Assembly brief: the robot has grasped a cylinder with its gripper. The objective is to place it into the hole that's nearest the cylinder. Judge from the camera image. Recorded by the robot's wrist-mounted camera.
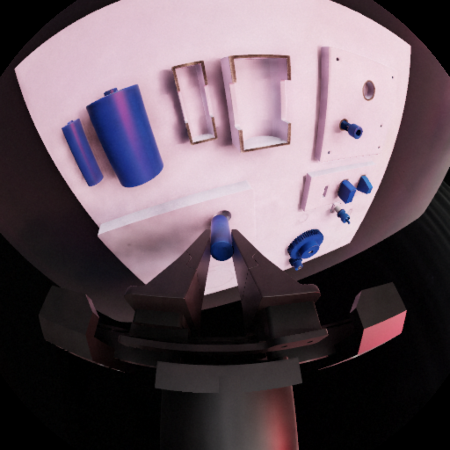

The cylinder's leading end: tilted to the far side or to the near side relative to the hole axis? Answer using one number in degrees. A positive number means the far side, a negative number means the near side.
25

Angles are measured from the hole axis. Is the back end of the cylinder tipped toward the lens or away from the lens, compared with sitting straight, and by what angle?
Toward the lens, 25°

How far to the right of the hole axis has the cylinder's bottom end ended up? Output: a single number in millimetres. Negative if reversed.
-4.1

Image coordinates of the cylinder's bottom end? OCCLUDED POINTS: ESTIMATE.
[219, 222]

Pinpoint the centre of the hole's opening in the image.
[222, 217]

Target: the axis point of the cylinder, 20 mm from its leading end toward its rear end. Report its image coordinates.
[220, 232]

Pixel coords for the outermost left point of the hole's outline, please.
[213, 220]

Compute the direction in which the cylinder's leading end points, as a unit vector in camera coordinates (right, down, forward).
[-0.06, -0.39, 0.92]

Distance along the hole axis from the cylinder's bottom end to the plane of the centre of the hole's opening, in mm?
5.8 mm

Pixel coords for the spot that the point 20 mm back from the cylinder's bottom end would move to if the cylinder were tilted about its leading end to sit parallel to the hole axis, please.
[225, 239]

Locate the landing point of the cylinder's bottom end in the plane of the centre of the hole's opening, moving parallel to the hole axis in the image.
[218, 218]
